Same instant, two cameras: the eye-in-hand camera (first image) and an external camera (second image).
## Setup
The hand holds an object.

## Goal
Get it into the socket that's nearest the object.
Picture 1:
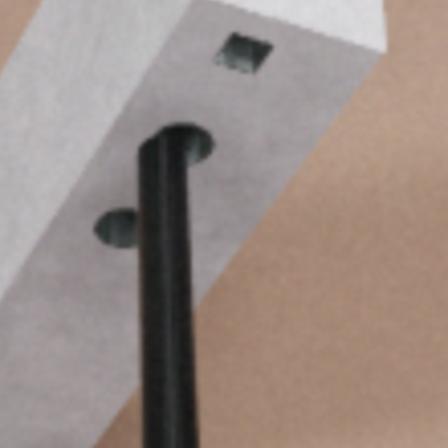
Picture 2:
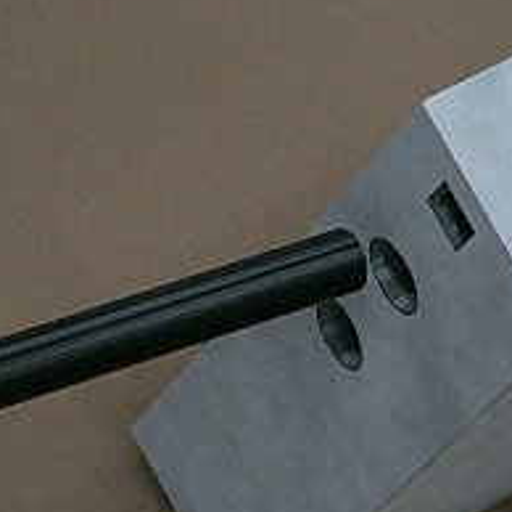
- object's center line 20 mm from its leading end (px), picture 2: (164, 319)

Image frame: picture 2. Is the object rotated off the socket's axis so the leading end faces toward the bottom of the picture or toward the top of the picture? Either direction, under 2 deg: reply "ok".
down

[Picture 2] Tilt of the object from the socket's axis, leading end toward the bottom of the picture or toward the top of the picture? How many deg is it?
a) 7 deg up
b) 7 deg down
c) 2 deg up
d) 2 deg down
b
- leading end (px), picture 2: (347, 260)
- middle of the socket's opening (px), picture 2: (393, 276)
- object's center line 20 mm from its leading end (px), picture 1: (164, 263)
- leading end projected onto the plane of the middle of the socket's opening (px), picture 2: (379, 243)
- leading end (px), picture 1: (161, 155)
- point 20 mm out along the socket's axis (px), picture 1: (185, 280)
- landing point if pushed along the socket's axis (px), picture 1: (161, 133)
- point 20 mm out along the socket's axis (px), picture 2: (204, 371)

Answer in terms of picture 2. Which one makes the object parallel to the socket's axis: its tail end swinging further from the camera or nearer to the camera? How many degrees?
11 deg further
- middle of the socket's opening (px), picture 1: (182, 144)
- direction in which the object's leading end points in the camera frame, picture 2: [0.80, -0.24, 0.55]
